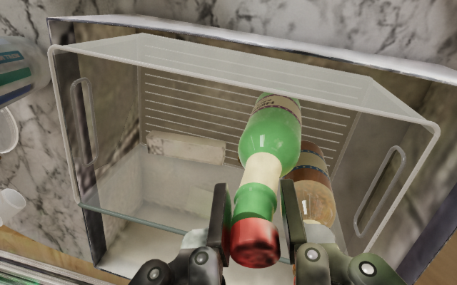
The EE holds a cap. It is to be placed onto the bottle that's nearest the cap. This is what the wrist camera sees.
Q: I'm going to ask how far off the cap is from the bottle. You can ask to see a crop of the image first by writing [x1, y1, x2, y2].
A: [200, 185, 300, 285]
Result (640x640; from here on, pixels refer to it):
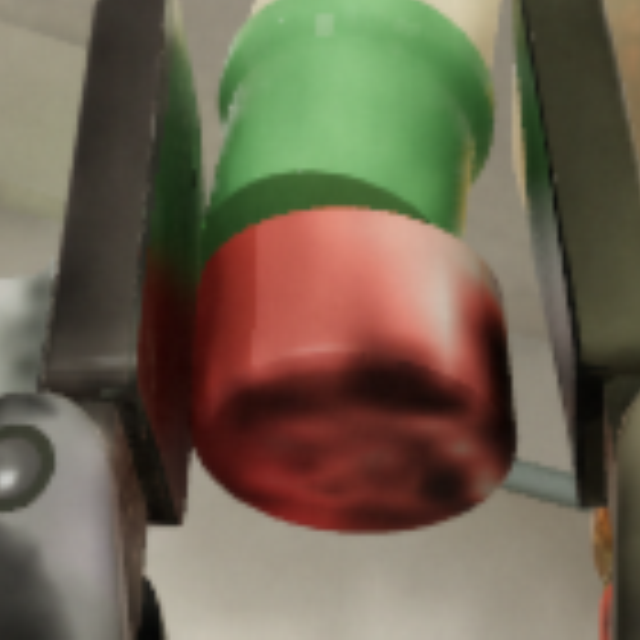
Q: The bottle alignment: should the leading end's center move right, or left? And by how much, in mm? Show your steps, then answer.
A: Leading end at (349, 302), bottle at (326, 271)
Gap along the axis ≈ 2.6 mm
Pushed straight on, it lands at (353, 278)
Its miss has a component of 27.8 px right
Scale that way ≈ 12.41 px/mm
Offset = 27.8 / 12.41 = 2.2 mm
Answer: left, 2.2 mm
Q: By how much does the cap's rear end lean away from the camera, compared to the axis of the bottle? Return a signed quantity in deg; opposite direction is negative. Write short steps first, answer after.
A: Leading end at (349, 302)
10 mm back along its center line: (348, 418)
If it were straight, that would be at (334, 403)
The difference has a component of 13.5 px away from the camera
At about 9.18 px/mm, that's 13.5 / 9.18 = 1.5 mm
Its rear end leans asin(1.5 / 10) = 9° that way, so its leading end points towards the camera
Answer: +9
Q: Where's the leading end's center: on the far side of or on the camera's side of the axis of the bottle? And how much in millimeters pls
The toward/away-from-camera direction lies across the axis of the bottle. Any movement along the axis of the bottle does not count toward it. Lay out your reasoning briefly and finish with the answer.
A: Leading end at (349, 302), bottle at (326, 271)
Gap along the axis ≈ 2.6 mm
Pushed straight on, it lands at (353, 278)
Its miss has a component of 2.0 px away from the camera
Scale that way ≈ 8.93 px/mm
Offset = 2.0 / 8.93 = 0.2 mm
Answer: far side, 0.2 mm
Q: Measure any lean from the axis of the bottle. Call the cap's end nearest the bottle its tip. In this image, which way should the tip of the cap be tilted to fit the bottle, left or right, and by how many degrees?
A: Right, 7 degrees
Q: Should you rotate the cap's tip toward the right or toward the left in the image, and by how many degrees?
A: Toward the right, 7°
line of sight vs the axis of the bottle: 46°
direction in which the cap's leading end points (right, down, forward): [0.09, -0.60, 0.80]
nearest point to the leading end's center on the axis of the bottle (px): (322, 295)
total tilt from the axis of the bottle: 11°
